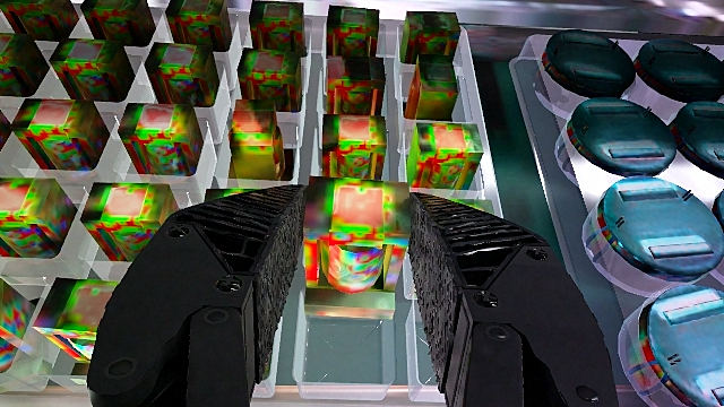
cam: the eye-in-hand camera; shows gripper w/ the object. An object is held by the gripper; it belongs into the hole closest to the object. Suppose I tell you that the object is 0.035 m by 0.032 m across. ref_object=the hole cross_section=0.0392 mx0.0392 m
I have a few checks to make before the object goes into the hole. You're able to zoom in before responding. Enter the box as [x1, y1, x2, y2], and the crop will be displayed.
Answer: [200, 137, 470, 407]
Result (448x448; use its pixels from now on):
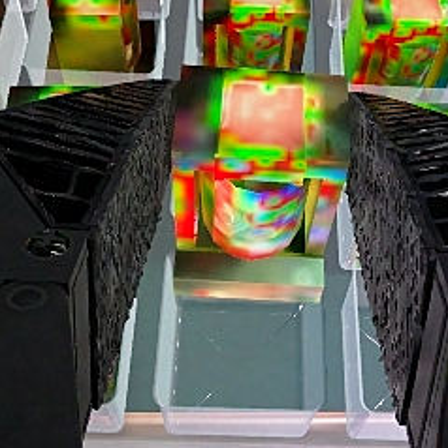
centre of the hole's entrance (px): [242, 325]
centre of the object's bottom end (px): [248, 237]
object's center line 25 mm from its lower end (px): [254, 184]
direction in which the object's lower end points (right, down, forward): [-0.07, 0.58, 0.81]
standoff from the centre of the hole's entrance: 18.5 mm
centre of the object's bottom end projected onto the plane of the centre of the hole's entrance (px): [245, 268]

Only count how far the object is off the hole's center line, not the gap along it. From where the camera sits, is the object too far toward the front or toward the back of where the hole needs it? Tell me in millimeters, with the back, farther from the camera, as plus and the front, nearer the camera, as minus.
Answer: +14.9 mm

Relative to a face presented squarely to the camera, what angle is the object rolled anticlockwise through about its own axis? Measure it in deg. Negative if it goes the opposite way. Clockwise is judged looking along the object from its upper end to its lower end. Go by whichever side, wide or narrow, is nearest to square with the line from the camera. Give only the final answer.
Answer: +3

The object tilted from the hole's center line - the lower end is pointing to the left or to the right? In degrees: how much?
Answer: 0°

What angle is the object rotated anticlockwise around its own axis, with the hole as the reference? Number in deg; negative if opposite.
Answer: -1

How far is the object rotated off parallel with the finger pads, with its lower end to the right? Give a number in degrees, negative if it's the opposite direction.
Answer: -1
